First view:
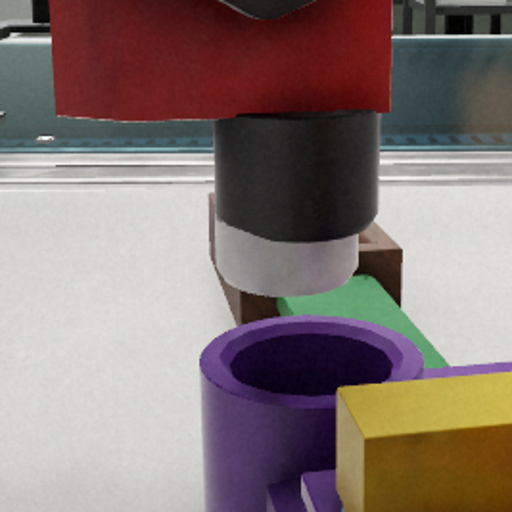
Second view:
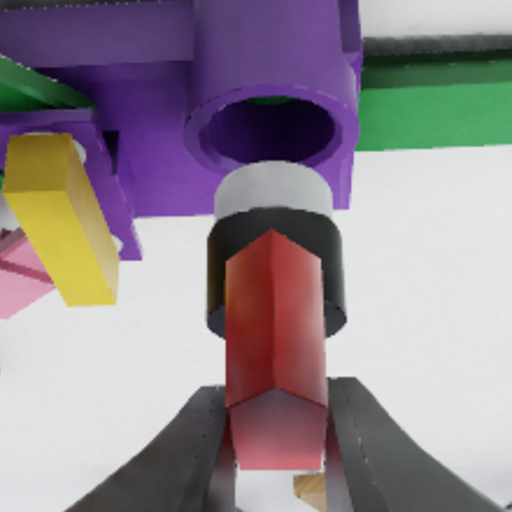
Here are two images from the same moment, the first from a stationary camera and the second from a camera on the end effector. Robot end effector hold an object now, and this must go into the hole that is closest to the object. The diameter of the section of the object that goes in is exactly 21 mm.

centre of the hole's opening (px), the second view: (270, 138)
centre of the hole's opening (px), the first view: (311, 355)
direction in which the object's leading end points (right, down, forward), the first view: [0.01, 0.97, 0.23]
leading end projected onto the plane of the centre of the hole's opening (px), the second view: (271, 128)
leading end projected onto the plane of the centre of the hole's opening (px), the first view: (287, 356)
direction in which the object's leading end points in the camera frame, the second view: [0.01, -0.88, 0.47]
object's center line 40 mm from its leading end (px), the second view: (277, 402)
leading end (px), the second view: (272, 187)
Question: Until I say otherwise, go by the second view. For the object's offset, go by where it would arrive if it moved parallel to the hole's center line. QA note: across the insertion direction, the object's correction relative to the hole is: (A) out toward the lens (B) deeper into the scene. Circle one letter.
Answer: B
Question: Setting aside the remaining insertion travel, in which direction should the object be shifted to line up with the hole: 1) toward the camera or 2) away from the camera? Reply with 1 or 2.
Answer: 2
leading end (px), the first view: (287, 275)
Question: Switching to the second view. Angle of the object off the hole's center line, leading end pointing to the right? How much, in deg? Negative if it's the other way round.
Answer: 0
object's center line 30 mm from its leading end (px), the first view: (286, 74)
